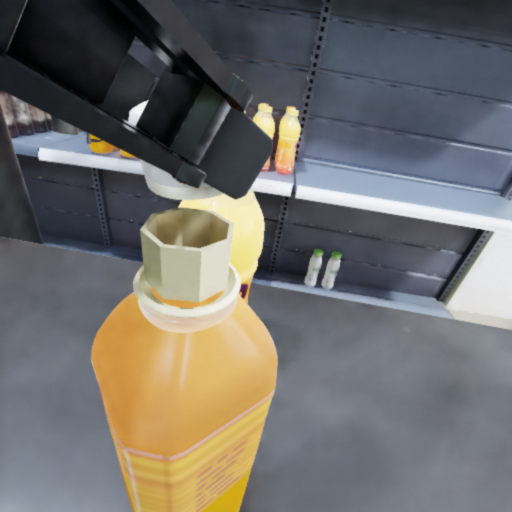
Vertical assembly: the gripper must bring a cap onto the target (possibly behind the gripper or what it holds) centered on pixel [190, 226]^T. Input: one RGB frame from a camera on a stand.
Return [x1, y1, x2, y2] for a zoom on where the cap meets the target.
[110, 120, 280, 290]
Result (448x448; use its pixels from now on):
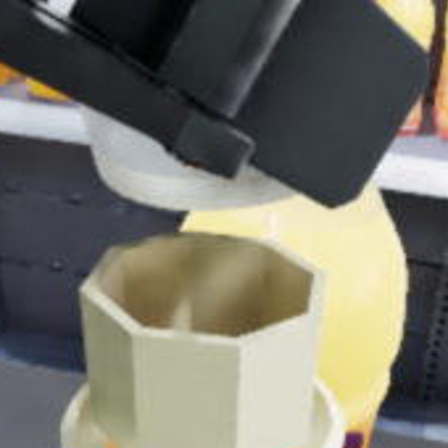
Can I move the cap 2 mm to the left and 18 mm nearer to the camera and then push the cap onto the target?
Not yet. Swing the cap's top 10.8° to the right and 7.1° further from the camera, pivoting on its bottom. Then make that move, and push it straight on.
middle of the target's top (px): [211, 280]
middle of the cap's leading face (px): [234, 144]
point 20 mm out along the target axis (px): [213, 93]
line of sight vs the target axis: 62.0°
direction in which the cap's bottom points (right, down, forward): [0.03, 0.75, 0.66]
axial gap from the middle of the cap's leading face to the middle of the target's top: 9 mm
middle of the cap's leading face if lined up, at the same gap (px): [212, 199]
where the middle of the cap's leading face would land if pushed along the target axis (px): [232, 216]
